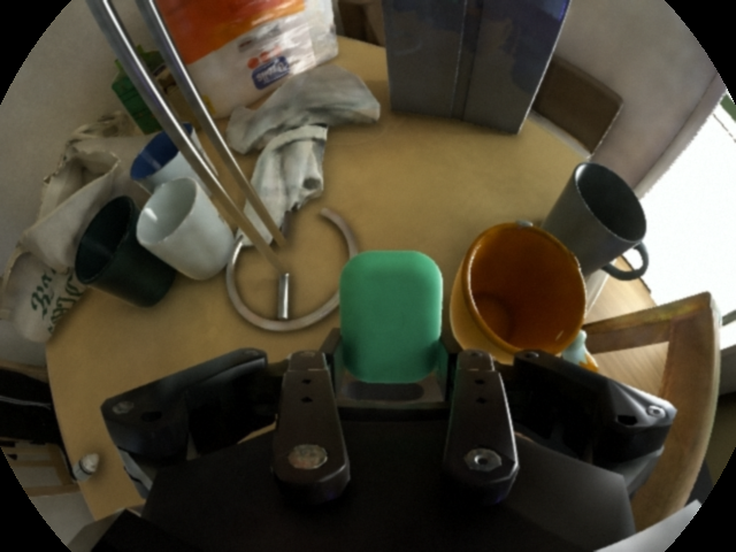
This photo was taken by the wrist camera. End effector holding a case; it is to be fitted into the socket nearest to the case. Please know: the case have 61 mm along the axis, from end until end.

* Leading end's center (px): [389, 380]
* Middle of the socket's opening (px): [382, 390]
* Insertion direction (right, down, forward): [0.00, 1.00, 0.07]
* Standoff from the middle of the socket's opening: 18.8 mm
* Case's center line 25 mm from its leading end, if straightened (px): [390, 330]
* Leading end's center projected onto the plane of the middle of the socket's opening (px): [388, 413]

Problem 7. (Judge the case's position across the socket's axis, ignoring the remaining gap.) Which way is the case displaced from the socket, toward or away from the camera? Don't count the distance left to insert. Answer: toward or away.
toward

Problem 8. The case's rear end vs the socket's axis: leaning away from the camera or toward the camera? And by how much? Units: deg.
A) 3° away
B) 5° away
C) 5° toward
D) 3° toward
D

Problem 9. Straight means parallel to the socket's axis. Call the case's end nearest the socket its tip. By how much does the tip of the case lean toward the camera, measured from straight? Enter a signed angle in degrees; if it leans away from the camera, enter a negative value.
-3°

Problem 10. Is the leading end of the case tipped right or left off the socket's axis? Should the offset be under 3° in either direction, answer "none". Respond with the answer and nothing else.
none
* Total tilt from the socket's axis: 3°
